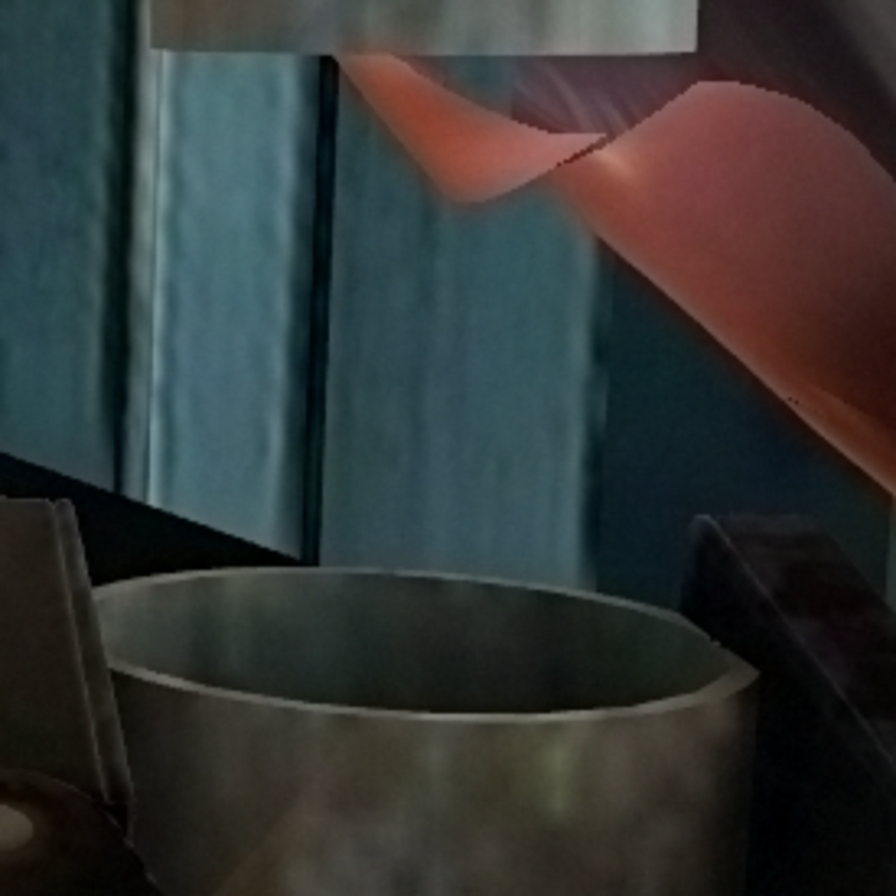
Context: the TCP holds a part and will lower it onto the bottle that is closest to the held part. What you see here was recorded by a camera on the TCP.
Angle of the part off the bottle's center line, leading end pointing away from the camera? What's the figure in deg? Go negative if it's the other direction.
1

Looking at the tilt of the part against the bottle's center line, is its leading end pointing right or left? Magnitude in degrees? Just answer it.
1° right

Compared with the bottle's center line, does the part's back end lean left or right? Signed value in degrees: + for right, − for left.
-1
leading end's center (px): (396, 634)
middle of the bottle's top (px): (418, 49)
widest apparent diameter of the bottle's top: 540 px
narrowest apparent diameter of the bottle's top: 13 px
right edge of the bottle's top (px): (698, 50)
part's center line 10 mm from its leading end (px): (387, 807)
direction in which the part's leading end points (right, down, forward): [0.02, -0.99, -0.14]
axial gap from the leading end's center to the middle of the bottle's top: 32.5 mm
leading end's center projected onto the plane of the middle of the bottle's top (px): (413, 52)
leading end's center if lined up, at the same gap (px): (402, 599)
